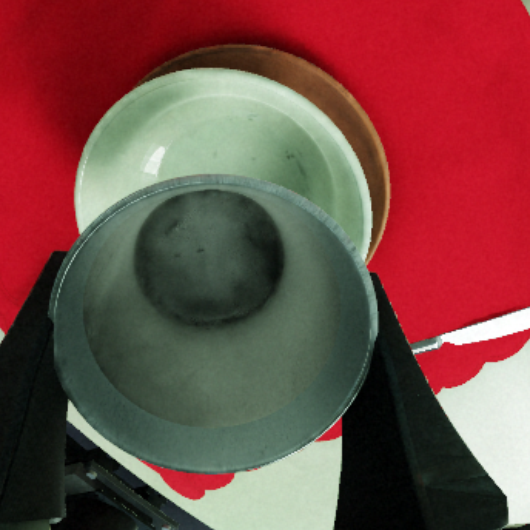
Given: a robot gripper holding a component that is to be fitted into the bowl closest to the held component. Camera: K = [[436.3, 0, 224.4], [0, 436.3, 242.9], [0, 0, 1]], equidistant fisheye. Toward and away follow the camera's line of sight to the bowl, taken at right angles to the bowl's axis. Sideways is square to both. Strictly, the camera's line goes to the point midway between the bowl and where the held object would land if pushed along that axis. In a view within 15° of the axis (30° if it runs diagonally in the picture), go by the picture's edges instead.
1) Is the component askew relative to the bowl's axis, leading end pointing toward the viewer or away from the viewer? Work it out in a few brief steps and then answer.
Leading end at x=209, y=258
50 mm back along its center line: x=212, y=304
If it were straight, that would be at x=172, y=337
The difference has a component of 41.1 px toward the viewer
At about 2.6 px/mm, that's 41.1 / 2.6 = 15.8 mm
Its back end leans asin(15.8 / 50) = 18° that way, so its leading end points away from the viewer
So: away

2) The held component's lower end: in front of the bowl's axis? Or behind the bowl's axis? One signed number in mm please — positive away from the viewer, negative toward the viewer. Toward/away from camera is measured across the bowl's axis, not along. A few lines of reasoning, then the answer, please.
Leading end at x=209, y=258, bowl at x=213, y=228
Gap along the axis ≈ 11.0 mm
Pushed straight in, it lands at x=214, y=246
Its miss has a component of 15.3 px away from the viewer
Scale that way ≈ 2.12 px/mm
Offset = 15.3 / 2.12 = 7.2 mm
So: 7.2

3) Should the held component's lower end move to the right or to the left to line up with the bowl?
left
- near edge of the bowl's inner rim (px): x=279, y=93
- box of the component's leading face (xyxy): [137, 186, 280, 325]
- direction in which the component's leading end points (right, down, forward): [-0.05, -0.22, 0.97]
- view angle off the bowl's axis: 28 degrees
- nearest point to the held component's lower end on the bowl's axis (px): x=207, y=240
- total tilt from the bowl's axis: 20 degrees
